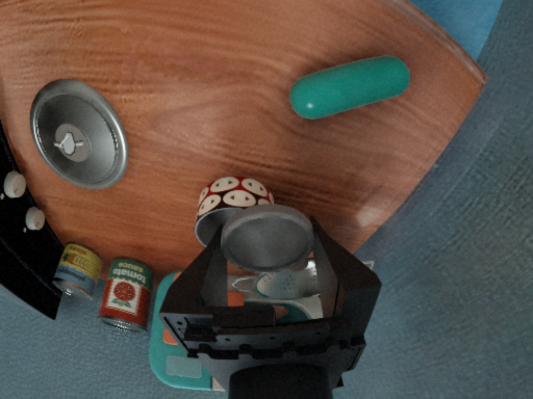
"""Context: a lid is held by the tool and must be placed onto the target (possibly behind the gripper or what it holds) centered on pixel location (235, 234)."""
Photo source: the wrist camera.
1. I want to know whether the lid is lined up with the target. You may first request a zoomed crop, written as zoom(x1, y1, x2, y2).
zoom(140, 110, 400, 370)
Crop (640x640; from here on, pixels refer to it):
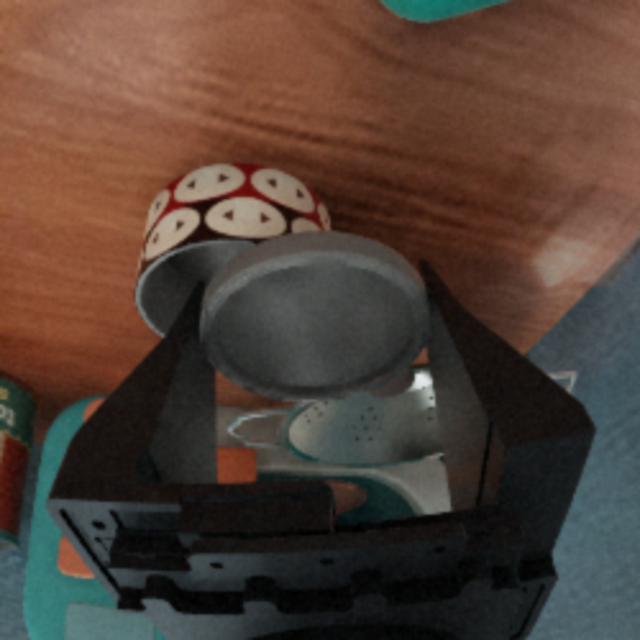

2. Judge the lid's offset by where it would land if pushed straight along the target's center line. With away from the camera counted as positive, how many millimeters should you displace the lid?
2.9 mm

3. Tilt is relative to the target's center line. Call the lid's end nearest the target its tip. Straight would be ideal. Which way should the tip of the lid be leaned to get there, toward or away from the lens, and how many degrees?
Toward the lens, 7°
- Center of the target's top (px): [236, 307]
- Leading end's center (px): [315, 316]
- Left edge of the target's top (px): [135, 308]
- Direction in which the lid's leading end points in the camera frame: [-0.05, -0.63, 0.78]
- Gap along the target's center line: 0.0059 m
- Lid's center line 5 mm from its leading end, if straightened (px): [316, 330]
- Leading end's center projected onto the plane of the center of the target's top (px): [313, 300]
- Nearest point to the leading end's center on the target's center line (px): [235, 323]
